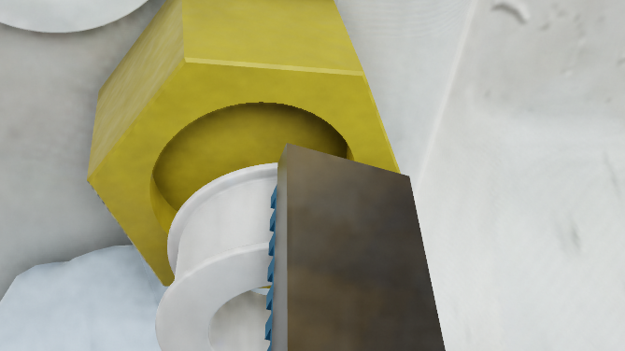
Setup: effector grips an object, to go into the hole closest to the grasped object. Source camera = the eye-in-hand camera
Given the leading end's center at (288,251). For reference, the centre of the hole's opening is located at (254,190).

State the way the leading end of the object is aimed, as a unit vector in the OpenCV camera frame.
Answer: [0.00, -0.66, 0.75]
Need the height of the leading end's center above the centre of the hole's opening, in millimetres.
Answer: 22.8 mm
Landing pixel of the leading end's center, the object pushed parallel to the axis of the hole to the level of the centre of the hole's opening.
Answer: (271,161)
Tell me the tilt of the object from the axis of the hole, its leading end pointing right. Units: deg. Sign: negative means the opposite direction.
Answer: 8
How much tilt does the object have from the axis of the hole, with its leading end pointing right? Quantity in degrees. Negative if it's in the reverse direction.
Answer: 8
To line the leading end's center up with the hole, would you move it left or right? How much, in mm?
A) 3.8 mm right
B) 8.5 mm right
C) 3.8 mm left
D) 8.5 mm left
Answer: C
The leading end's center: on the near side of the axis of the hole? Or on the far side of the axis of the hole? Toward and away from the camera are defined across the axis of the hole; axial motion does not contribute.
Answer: Near side
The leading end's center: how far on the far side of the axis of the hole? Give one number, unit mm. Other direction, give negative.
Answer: -5.7
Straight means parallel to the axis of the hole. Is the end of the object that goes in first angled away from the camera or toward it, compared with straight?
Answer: toward
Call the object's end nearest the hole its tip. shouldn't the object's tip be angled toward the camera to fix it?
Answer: no
